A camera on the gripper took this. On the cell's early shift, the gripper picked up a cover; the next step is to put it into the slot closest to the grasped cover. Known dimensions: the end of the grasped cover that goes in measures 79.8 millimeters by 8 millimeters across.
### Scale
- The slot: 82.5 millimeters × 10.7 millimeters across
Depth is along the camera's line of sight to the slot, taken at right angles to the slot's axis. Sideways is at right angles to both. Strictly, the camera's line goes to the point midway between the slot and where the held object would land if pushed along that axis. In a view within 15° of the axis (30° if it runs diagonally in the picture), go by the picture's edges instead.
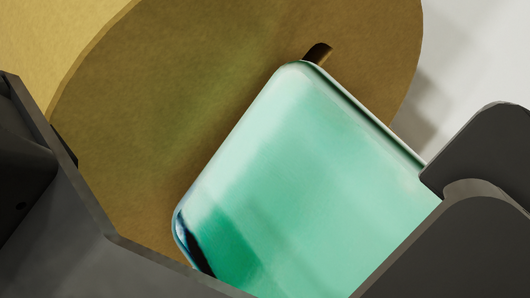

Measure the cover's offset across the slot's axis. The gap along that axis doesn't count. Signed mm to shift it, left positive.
-9.0 mm
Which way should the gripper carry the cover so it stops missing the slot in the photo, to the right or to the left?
It should carry it to the right.
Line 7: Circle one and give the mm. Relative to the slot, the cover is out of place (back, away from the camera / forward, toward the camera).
Forward, toward the camera, 11.4 mm
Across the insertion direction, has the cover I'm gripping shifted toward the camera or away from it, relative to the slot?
It has shifted toward the camera.
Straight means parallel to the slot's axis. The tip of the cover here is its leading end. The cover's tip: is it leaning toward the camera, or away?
toward
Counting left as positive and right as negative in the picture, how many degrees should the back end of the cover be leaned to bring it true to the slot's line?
5°
